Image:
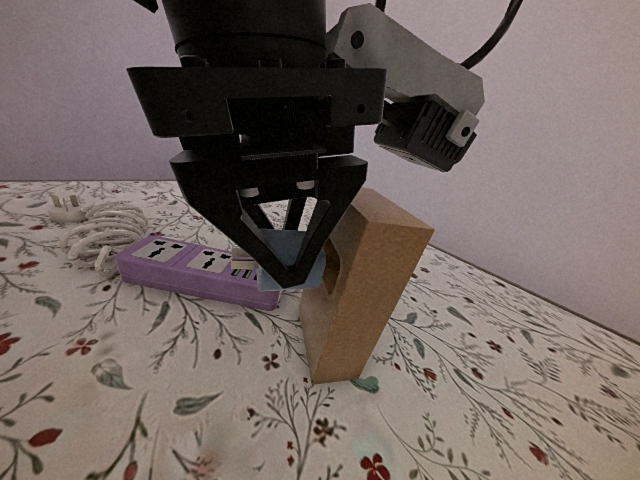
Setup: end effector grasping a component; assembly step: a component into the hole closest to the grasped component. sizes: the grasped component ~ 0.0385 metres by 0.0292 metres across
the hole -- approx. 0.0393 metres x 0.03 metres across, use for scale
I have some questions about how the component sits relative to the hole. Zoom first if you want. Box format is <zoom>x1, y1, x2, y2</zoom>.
<zoom>170, 150, 350, 330</zoom>
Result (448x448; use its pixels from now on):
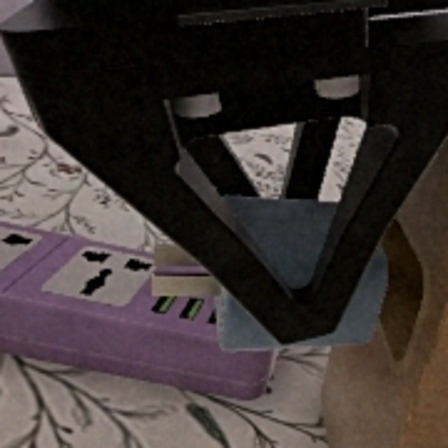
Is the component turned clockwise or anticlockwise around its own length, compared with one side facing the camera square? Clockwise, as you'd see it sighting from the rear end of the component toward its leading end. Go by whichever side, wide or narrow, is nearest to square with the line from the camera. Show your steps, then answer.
Across its leading end, its midline runs from (351, 310) to (372, 226)
Square to the camera, that would run from (361, 321) to (361, 219)
So it's rolled about 35° clockwise
Answer: Clockwise
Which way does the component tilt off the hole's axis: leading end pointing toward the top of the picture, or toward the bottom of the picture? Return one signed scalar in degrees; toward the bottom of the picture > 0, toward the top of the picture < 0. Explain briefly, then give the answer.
Leading end at (361, 269)
50 mm back along its center line: (174, 269)
If it were straight, that would be at (175, 258)
The difference has a component of 10.7 px toward the bottom of the picture
At about 3.96 px/mm, that's 10.7 / 3.96 = 2.7 mm
Its rear end leans asin(2.7 / 50) = 3° that way, so its leading end points toward the top of the picture
Answer: -3
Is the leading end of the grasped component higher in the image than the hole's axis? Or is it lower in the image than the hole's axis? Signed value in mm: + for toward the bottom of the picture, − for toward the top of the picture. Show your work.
Leading end at (361, 269), hole at (393, 282)
Gap along the axis ≈ 7.7 mm
Pushed straight in, it lands at (386, 271)
Its miss has a component of 11.0 px toward the top of the picture
Scale that way ≈ 3.54 px/mm
Offset = 11.0 / 3.54 = 3.1 mm
Answer: -3.1
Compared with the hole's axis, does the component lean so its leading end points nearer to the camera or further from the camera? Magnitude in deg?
Further, 5 degrees
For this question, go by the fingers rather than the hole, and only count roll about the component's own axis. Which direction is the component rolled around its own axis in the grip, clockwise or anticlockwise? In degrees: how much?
0 degrees
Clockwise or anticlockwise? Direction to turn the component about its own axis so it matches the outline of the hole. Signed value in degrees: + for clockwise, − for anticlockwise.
-1
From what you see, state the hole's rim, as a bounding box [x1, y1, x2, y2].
[367, 203, 429, 374]
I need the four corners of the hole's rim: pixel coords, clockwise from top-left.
(388, 203), (429, 279), (399, 374), (367, 285)
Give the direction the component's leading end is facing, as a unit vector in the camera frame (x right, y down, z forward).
[0.93, 0.04, 0.37]
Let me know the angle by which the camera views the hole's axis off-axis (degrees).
70 degrees
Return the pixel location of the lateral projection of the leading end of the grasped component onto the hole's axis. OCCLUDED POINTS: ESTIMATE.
(367, 281)
